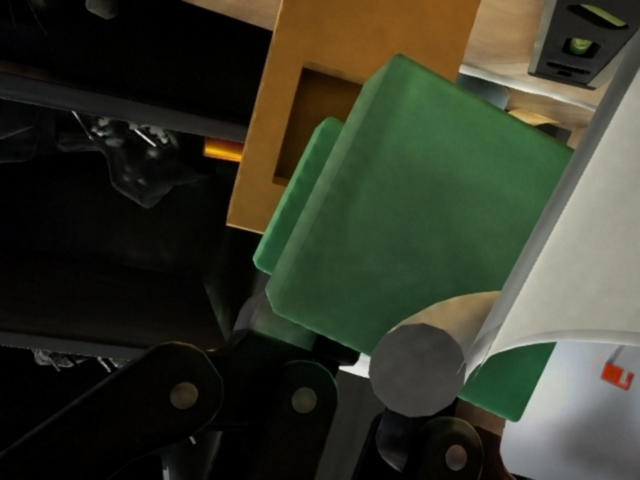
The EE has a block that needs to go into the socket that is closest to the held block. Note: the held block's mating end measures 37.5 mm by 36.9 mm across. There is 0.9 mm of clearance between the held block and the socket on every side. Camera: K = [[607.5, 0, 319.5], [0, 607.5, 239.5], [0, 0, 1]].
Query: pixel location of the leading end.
(350, 225)

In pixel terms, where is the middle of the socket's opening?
(348, 139)

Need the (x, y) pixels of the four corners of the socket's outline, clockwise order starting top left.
(304, 59), (425, 96), (389, 214), (271, 183)

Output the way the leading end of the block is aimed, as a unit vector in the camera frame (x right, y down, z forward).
[-0.15, -0.06, 0.99]

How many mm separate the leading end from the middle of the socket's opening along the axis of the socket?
Hard to tell from nearly end-on: roughly 31 to 51 mm. A look from the side would help.

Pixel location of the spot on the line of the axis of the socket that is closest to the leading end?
(375, 148)

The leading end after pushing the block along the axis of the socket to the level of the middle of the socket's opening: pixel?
(328, 201)

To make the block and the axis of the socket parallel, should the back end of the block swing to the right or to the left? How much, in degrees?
left, 1.8°

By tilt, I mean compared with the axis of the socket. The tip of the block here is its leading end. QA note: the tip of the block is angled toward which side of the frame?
Left

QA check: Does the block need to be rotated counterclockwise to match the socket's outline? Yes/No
Yes

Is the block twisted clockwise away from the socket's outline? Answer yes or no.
Yes

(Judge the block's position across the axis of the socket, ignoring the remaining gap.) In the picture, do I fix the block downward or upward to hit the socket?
Fix it upward in the picture.

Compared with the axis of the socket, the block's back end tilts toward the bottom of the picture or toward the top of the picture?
up

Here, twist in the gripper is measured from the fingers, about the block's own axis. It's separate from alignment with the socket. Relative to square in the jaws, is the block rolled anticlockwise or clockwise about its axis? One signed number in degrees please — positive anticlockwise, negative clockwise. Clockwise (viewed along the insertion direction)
-1.5
